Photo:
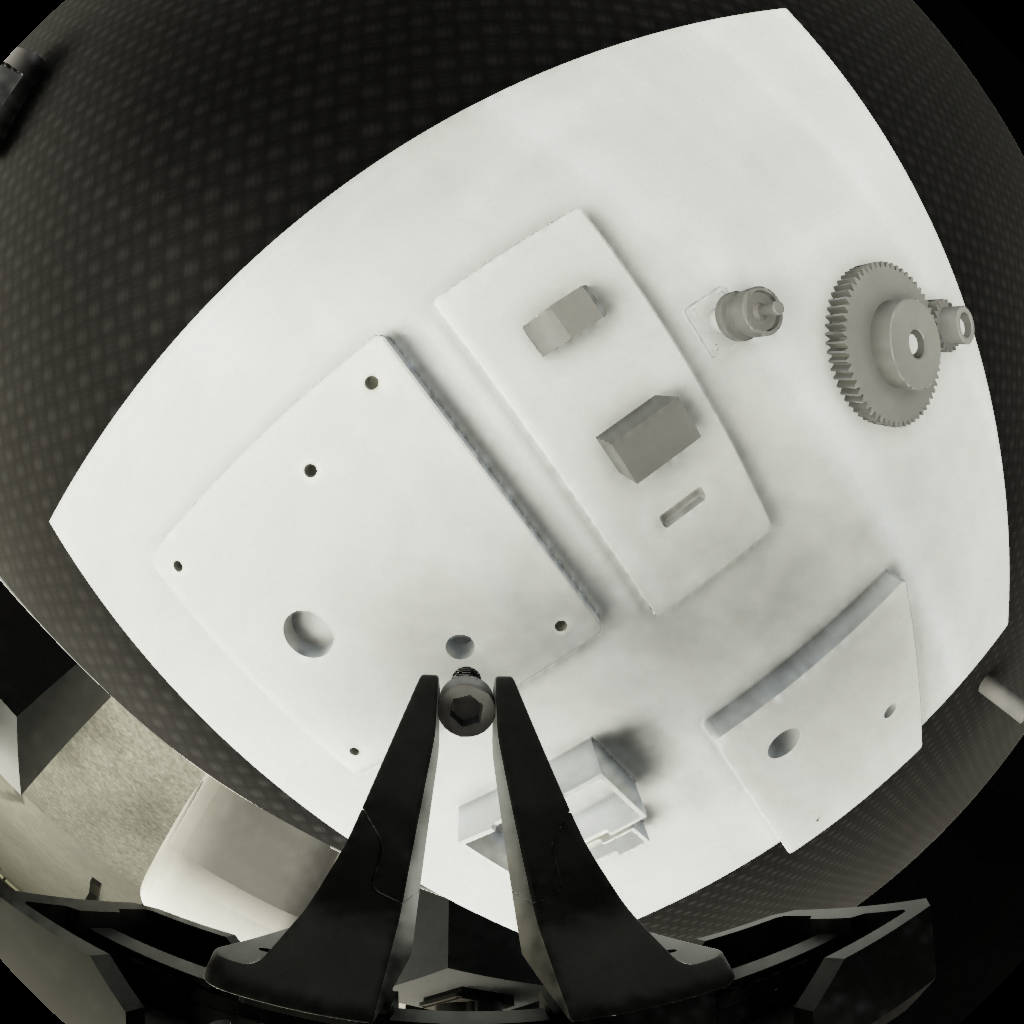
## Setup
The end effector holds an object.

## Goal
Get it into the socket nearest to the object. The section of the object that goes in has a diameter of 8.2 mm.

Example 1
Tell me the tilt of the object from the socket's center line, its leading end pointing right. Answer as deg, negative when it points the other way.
0

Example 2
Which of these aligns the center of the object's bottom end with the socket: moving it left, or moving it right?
Left

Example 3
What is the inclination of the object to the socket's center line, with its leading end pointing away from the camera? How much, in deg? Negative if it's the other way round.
+21

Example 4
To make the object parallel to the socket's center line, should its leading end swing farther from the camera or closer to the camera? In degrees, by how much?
Closer, 21 deg

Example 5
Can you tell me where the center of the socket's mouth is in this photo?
(460, 647)

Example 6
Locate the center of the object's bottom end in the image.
(466, 680)

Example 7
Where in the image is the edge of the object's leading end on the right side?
(481, 680)

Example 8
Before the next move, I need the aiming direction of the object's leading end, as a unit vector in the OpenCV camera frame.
[-0.10, 0.11, 0.99]

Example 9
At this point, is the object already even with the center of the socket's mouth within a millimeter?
No

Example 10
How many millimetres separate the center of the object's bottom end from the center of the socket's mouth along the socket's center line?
17.4 mm

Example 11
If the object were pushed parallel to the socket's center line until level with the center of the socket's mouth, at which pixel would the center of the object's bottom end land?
(467, 648)
